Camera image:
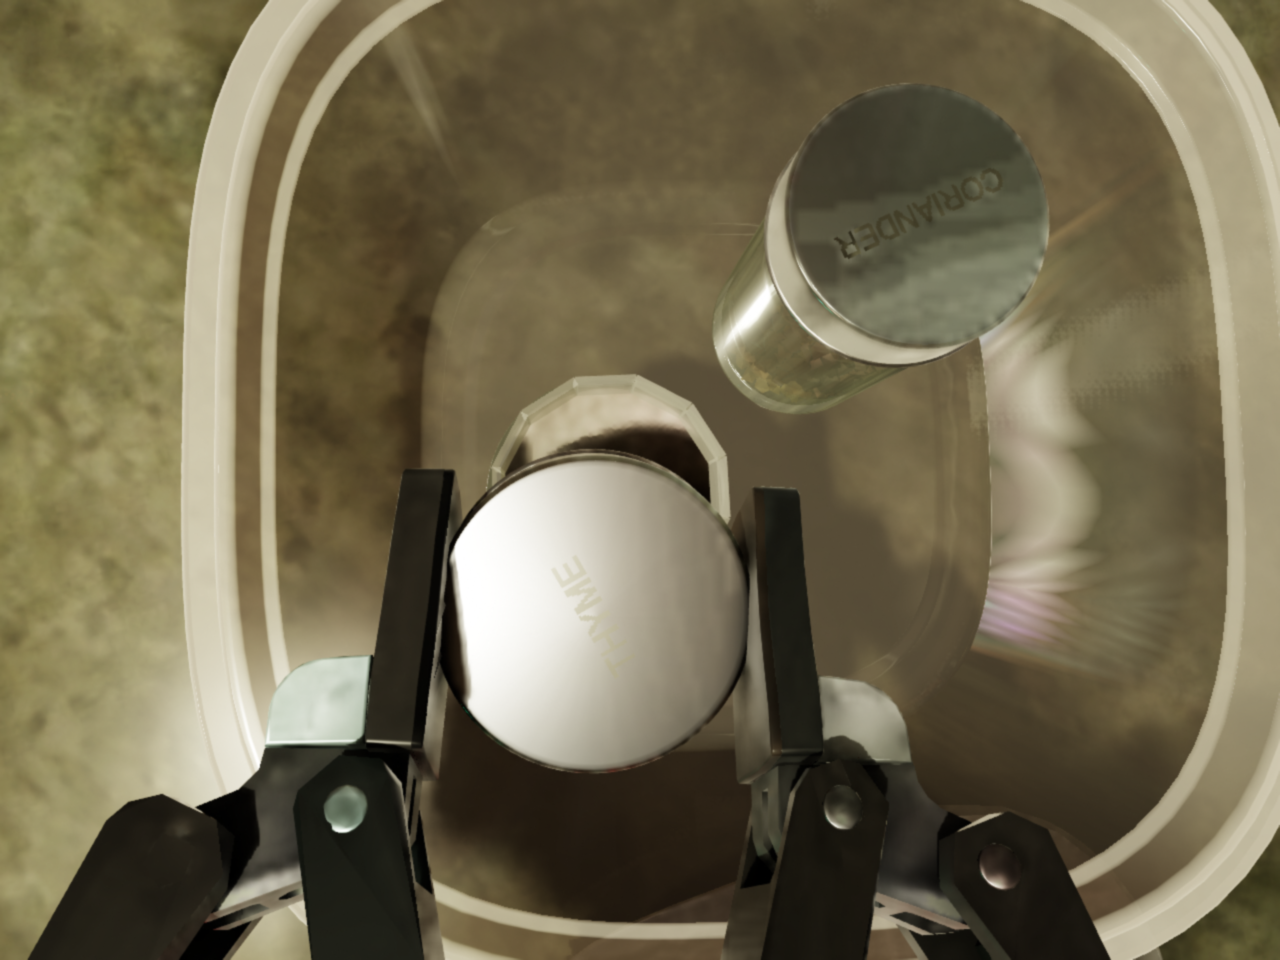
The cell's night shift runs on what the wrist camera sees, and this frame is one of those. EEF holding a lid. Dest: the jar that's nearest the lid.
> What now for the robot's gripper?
Swing the lid's back end 6.6° toward the top of the picture, pivoting on its lower end. Shift the lid 3.0 mm to the right and 16.1 mm toward the top of the picture. Then push it straight on.
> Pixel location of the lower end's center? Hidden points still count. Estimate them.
[592, 598]
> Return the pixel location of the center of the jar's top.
[611, 492]
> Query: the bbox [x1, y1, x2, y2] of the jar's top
[490, 374, 728, 613]
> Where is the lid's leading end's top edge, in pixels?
[593, 448]
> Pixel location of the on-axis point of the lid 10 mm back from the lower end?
[594, 610]
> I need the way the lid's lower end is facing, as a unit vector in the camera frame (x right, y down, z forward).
[-0.08, -0.05, 1.00]
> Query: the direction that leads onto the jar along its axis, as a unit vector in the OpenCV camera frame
[-0.07, 0.07, 0.99]
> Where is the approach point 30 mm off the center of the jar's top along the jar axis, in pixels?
[622, 480]
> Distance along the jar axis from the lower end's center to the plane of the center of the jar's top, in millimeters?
Hard to tell when looking along the axis: roughly 0 to 7 mm. A look from the side would settle it.
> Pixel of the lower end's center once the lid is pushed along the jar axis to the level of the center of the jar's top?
[591, 596]
